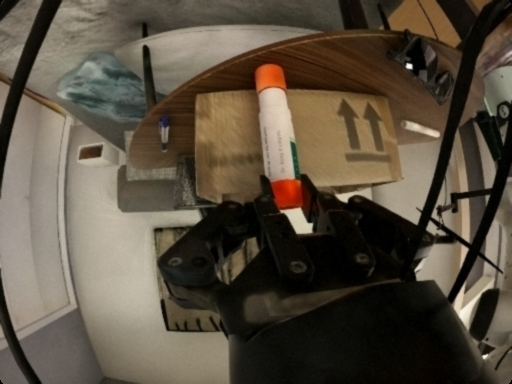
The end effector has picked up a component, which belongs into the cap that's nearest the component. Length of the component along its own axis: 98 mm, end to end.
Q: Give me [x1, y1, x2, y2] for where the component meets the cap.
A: [190, 40, 330, 180]
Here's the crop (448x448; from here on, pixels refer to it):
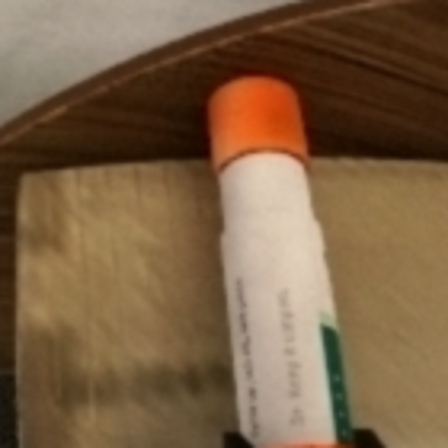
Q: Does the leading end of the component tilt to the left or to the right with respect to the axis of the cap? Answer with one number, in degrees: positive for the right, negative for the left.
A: -1
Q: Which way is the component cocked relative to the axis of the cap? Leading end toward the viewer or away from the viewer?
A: Away
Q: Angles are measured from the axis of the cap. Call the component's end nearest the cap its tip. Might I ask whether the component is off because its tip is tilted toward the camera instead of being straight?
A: No
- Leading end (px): (262,177)
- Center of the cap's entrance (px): (262,172)
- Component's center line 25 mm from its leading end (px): (273,254)
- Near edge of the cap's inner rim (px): (259,149)
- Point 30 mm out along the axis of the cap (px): (275,269)
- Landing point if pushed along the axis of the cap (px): (261,172)
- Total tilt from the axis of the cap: 6°
